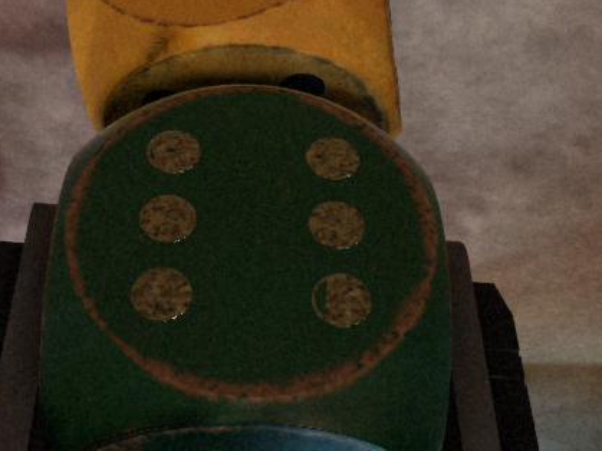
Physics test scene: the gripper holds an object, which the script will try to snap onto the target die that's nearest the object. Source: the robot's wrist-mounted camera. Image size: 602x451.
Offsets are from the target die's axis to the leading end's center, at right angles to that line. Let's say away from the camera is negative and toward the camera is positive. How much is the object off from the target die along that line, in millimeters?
-6 mm
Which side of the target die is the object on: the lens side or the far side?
the far side
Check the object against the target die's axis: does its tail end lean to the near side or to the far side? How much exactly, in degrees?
5 degrees to the near side
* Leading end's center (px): (245, 178)
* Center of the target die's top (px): (246, 134)
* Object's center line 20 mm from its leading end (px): (243, 288)
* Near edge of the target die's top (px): (247, 38)
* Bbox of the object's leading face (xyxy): [95, 76, 395, 258]
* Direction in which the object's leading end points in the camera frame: [0.00, -0.75, 0.66]
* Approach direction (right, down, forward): [-0.01, -0.81, 0.58]
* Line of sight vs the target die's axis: 56 degrees
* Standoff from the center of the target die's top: 5 mm
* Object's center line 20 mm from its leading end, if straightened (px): (244, 294)
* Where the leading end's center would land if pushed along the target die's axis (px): (245, 153)
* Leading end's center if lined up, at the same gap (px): (246, 160)
